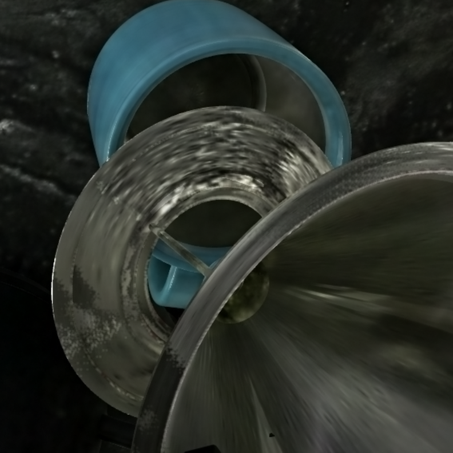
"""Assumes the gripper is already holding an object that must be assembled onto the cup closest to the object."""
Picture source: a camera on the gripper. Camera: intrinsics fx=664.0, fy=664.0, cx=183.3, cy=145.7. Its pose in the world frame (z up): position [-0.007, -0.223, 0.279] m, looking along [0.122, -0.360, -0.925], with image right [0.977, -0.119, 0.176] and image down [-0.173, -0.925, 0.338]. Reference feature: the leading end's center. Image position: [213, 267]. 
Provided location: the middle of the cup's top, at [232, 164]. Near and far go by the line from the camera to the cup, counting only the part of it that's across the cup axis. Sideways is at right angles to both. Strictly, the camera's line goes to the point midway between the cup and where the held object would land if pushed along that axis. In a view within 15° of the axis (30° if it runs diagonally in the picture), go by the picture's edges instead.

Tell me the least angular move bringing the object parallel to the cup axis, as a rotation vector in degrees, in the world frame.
[6, -15, 0]
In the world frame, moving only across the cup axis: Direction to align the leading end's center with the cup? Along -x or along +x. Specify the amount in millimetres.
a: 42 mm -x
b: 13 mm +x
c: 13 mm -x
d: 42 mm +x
b
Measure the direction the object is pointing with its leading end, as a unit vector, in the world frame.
[-0.25, -0.11, -0.96]
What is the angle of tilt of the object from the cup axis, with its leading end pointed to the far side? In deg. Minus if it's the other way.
1
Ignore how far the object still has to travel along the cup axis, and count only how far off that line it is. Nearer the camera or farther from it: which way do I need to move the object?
Nearer the camera.
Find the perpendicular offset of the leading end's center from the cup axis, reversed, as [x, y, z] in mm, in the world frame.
[13.5, 23.8, 0.0]
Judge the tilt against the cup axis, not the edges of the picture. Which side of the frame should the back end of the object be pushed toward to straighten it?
Left
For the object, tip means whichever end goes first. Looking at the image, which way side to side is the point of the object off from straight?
Left
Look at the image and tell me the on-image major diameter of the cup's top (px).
254
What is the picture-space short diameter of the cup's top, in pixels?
229
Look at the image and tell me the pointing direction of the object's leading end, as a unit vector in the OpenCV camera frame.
[-0.41, -0.18, 0.90]
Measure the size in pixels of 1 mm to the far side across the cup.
2.8
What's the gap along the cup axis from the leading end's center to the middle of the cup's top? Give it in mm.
20 mm
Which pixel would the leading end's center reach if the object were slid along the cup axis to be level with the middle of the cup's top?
[199, 237]
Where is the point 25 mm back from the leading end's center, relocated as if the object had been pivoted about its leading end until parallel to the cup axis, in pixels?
[233, 315]
